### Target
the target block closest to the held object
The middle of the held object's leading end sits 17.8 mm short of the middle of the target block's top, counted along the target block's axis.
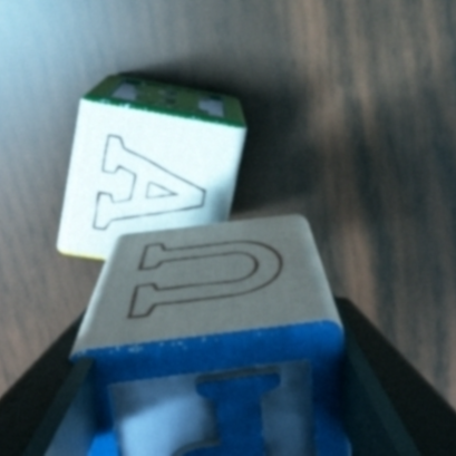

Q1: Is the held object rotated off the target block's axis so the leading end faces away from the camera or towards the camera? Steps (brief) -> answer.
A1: Leading end at (220, 307)
20 mm back along its center line: (220, 393)
If it were straight, that would be at (222, 385)
The difference has a component of 7.7 px away from the camera
At about 6.98 px/mm, that's 7.7 / 6.98 = 1.1 mm
Its back end leans asin(1.1 / 20) = 3° that way, so its leading end points towards the camera
=> towards

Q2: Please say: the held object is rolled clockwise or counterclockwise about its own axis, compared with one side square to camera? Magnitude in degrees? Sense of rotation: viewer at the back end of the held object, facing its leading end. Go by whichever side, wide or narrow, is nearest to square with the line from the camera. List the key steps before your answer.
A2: Across its leading end, its midline runs from (125, 319) to (313, 296)
Square to the camera, that would run from (124, 310) to (313, 305)
So it's rolled about 6° counterclockwise
=> 6° counterclockwise

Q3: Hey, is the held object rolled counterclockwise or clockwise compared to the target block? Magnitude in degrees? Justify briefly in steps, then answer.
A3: Across its leading end, its midline runs from (125, 319) to (313, 296)
Matched to the target block, that would run from (125, 294) to (311, 320)
So it's rolled about 17° counterclockwise
=> 17° counterclockwise

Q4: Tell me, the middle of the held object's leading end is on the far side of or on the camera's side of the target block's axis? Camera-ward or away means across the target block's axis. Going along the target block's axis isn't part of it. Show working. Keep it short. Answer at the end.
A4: Leading end at (220, 307), target block at (150, 190)
Gap along the axis ≈ 17.8 mm
Pushed straight on, it lands at (218, 260)
Its miss has a component of 65.0 px away from the camera
Scale that way ≈ 5.07 px/mm
Offset = 65.0 / 5.07 = 12.8 mm
=> far side

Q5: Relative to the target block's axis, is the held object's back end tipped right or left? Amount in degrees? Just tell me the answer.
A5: 1° left

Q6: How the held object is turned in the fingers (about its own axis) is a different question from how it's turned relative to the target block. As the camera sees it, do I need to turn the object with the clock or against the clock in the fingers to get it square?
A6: with

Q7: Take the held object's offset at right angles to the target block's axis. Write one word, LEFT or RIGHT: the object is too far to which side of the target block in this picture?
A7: RIGHT

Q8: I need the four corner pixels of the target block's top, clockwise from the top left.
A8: (80, 94), (247, 124), (216, 278), (55, 255)

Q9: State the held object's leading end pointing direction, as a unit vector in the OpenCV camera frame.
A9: [-0.08, -0.23, 0.97]
